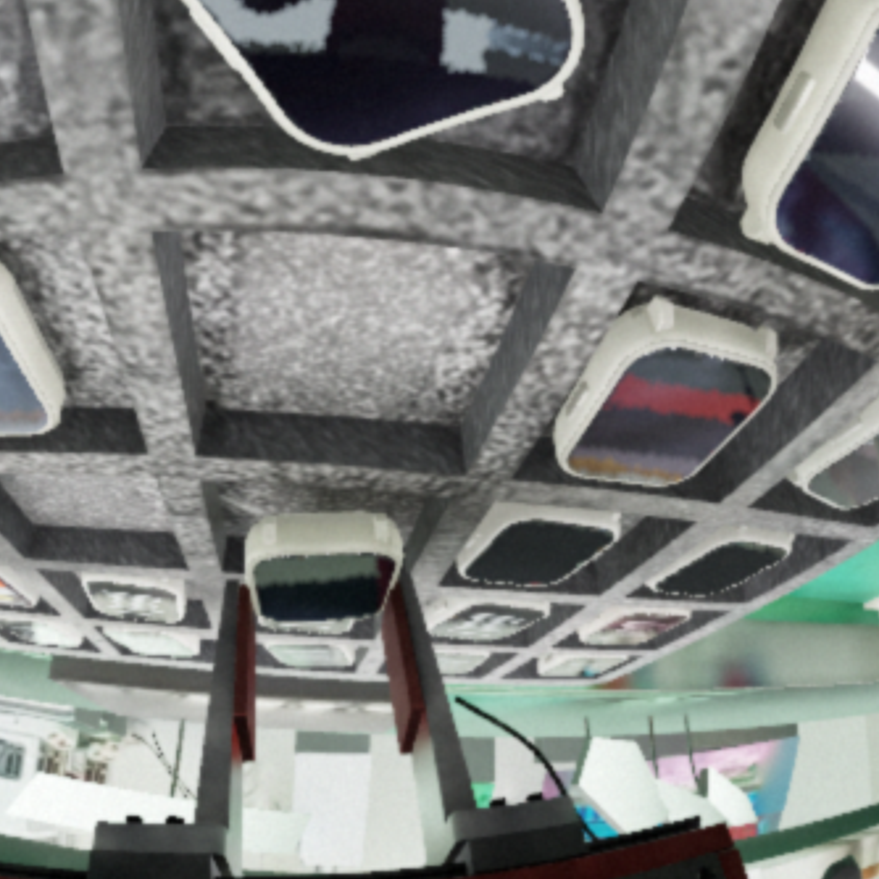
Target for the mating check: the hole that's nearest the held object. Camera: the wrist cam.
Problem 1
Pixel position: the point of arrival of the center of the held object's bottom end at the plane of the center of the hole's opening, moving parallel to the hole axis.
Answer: (321, 540)
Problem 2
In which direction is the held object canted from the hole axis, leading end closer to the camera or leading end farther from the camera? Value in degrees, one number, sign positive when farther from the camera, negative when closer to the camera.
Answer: 3
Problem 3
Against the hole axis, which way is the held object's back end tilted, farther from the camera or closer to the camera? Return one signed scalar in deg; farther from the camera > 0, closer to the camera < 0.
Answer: -3
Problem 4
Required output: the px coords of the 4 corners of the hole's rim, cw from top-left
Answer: (198, 478), (453, 496), (405, 584), (220, 572)
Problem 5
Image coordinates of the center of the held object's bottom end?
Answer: (320, 549)
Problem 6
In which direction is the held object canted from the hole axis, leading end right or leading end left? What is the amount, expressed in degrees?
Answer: Left, 5 deg
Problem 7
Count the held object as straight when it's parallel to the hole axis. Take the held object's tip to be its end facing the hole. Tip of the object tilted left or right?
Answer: Left
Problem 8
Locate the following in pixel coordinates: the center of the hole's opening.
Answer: (319, 540)
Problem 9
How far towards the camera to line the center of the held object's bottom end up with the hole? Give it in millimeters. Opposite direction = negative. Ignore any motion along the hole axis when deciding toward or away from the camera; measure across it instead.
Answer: 0.4
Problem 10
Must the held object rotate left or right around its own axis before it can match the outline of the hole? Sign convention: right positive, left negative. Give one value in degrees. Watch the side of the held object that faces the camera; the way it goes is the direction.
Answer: 2
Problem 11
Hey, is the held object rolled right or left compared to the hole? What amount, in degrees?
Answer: Left, 2 deg
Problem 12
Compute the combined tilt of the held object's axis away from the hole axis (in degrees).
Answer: 6 deg
